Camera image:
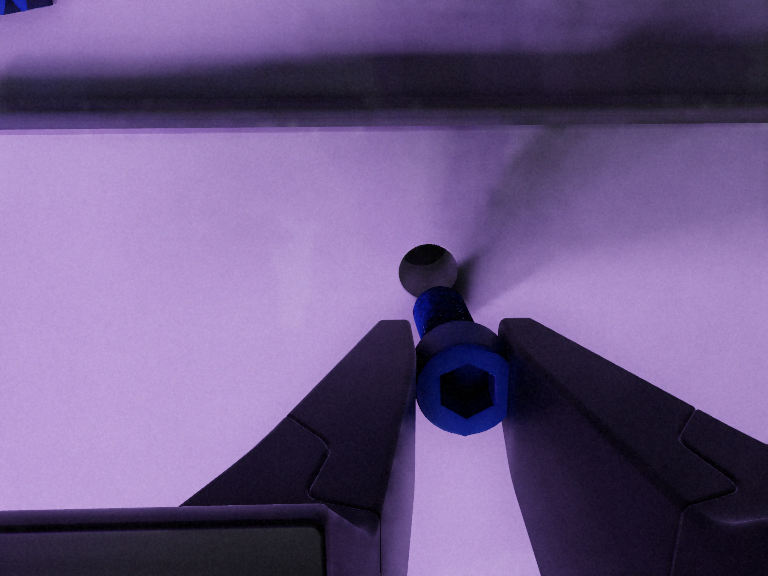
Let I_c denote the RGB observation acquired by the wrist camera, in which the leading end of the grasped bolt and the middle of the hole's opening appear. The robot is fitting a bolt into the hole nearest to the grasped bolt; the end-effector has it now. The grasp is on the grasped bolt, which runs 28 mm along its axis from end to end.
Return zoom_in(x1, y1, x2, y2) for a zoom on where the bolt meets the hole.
zoom_in(330, 190, 610, 470)
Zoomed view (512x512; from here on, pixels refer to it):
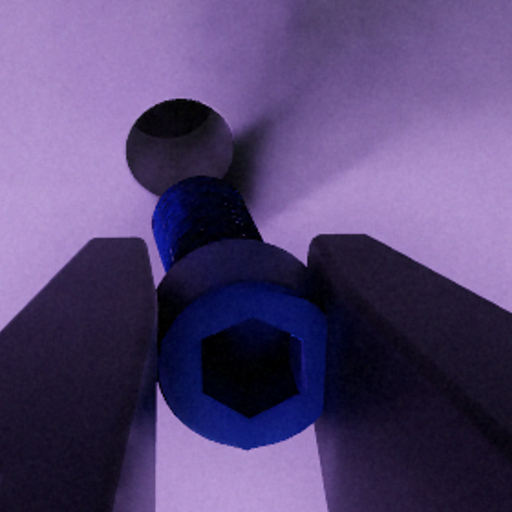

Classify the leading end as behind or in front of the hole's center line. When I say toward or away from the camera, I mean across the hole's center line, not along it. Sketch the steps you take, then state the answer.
Leading end at (199, 218), hole at (179, 150)
Gap along the axis ≈ 1.2 mm
Pushed straight in, it lands at (198, 213)
Its miss has a component of 65.6 px away from the viewer
Scale that way ≈ 10.67 px/mm
Offset = 65.6 / 10.67 = 6.1 mm
=> behind

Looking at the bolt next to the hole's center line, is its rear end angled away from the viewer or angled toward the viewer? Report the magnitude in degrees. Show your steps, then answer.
Leading end at (199, 218)
20 mm back along its center line: (222, 317)
If it were straight, that would be at (224, 332)
The difference has a component of 15.2 px toward the viewer
At about 11.97 px/mm, that's 15.2 / 11.97 = 1.3 mm
Its rear end leans asin(1.3 / 20) = 4° that way, so its leading end points away from the viewer
=> toward, 4 deg
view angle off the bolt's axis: 22 deg
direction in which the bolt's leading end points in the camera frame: [-0.02, -0.33, 0.94]
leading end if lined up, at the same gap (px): (180, 155)
